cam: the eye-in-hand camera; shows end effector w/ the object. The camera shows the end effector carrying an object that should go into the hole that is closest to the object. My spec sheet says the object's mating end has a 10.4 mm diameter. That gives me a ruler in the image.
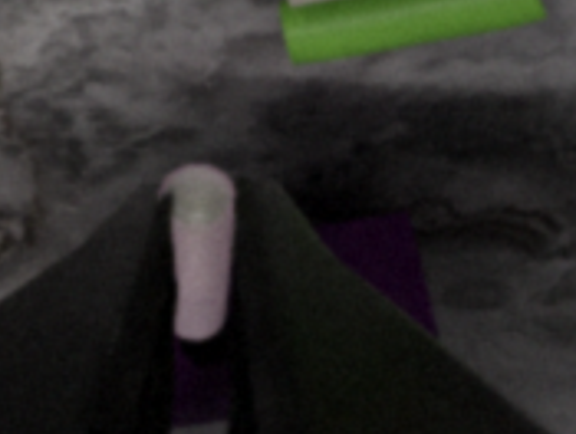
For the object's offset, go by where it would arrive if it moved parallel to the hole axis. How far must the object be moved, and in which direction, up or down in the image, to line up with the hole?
2.3 mm down
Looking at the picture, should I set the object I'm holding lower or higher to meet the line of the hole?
lower
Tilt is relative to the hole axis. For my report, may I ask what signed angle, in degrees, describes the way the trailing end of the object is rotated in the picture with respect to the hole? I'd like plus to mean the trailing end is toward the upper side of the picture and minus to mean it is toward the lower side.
+7°
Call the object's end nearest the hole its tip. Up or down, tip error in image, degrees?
Down 7°
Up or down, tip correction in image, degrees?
Up 7°
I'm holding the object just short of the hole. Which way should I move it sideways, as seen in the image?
Right.
